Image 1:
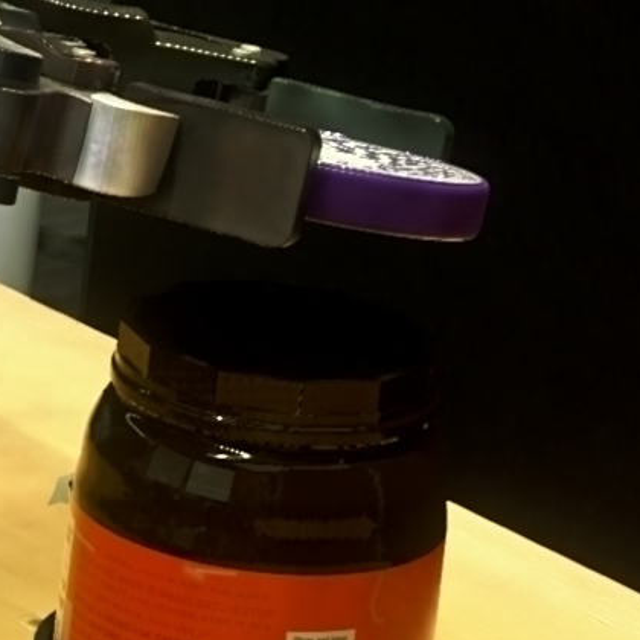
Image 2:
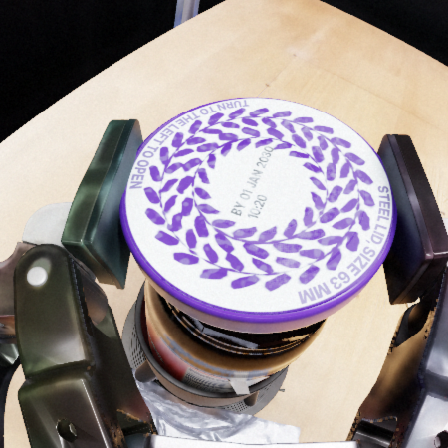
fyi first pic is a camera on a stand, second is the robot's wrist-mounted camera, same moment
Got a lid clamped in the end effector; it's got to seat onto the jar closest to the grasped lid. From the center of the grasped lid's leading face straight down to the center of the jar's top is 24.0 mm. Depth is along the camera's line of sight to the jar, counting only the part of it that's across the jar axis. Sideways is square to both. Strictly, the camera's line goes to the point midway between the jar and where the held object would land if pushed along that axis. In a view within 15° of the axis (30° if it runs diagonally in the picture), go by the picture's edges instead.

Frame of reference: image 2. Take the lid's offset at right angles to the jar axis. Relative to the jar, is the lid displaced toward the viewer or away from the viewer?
Toward the viewer

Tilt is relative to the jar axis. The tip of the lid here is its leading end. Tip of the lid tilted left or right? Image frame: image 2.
Right

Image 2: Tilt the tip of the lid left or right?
Left
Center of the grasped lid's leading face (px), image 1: [304, 198]
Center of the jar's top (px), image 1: [281, 329]
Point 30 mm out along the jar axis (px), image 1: [299, 174]
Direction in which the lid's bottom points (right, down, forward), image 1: [-0.21, 0.97, 0.14]
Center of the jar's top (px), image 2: [258, 250]
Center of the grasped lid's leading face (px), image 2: [258, 206]
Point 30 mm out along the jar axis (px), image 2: [287, 194]
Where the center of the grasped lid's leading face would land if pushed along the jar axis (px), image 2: [239, 249]
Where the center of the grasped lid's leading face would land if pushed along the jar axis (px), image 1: [290, 321]

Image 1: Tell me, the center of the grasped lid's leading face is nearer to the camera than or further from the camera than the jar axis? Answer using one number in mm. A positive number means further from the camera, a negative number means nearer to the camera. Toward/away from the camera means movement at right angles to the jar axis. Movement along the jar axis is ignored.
5.7
